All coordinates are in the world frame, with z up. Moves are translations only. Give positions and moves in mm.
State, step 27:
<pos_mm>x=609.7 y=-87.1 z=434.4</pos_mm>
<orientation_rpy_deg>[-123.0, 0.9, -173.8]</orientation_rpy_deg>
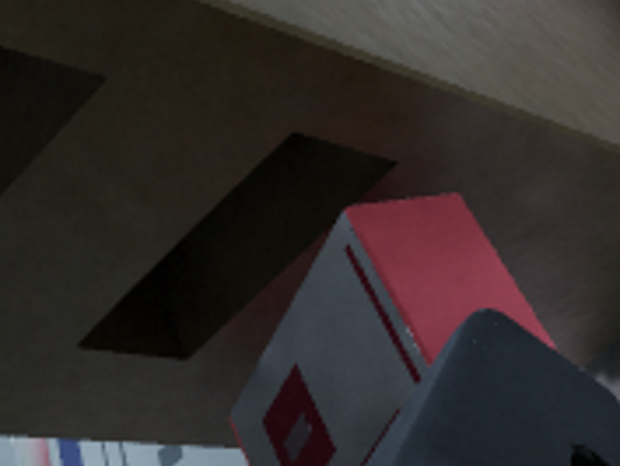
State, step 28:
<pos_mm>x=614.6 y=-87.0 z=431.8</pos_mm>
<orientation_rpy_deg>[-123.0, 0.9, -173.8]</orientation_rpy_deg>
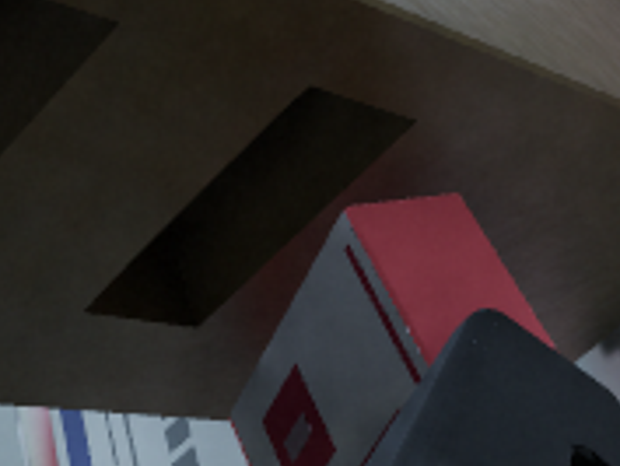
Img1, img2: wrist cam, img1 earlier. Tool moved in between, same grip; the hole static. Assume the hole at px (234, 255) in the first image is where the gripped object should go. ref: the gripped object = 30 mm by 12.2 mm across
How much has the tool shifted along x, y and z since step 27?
x=4.9 y=0.1 z=-2.6
